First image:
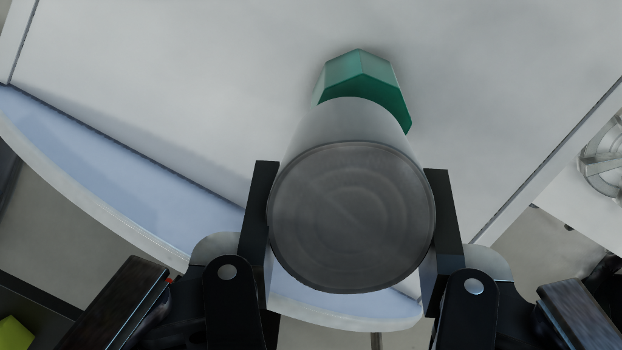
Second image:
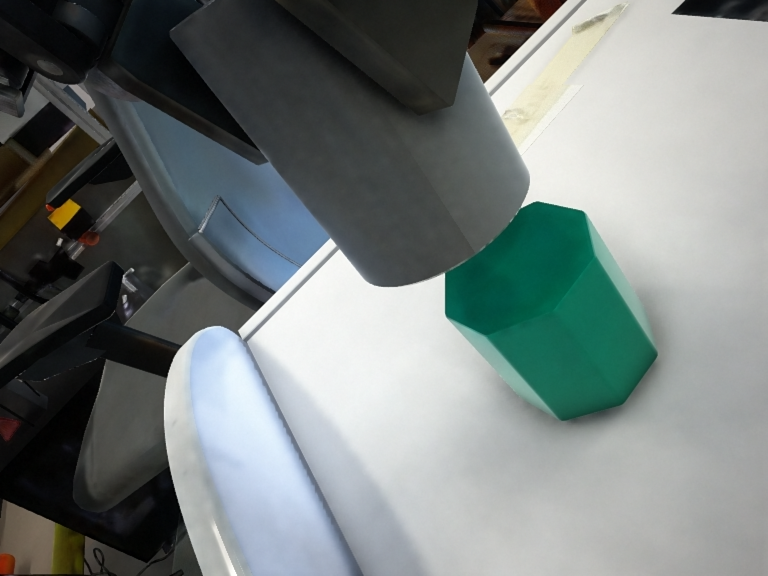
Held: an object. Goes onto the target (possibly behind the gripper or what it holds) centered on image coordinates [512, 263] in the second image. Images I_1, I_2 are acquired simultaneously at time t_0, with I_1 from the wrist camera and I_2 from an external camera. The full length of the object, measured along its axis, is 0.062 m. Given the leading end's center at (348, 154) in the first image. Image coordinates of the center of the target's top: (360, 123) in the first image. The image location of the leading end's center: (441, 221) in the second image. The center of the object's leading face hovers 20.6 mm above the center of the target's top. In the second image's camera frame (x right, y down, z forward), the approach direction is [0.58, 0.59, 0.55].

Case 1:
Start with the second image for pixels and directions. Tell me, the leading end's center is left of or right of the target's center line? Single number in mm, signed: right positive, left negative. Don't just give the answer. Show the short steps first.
Leading end at (441, 221), target at (512, 263)
Gap along the axis ≈ 20.6 mm
Pushed straight on, it lands at (487, 278)
Its miss has a component of 28.1 px left
Scale that way ≈ 4.27 px/mm
Offset = 28.1 / 4.27 = 6.6 mm
Final answer: -6.6

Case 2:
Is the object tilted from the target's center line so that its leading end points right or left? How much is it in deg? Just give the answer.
Left, 5°

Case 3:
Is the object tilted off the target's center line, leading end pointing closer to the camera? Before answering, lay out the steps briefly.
If it were straight, the object would be seen about 57° from end-on
It's seen about 64° from end-on
Its back end leans 64 - 57 = 7° farther from the camera, so its leading end points closer to the camera
Final answer: Yes
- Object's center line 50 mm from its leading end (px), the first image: (349, 205)
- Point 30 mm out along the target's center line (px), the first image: (364, 155)
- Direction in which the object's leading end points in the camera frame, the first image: [0.06, -0.32, 0.95]
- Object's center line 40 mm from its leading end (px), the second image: (338, 64)
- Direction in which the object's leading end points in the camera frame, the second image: [0.54, 0.70, 0.47]
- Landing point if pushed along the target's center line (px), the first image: (346, 132)

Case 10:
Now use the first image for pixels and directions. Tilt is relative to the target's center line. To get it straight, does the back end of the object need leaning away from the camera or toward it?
Away from the camera

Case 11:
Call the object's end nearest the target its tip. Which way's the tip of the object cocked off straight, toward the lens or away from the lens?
Away

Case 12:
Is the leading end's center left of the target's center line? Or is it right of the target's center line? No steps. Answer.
Left

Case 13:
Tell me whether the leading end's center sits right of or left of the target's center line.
Left
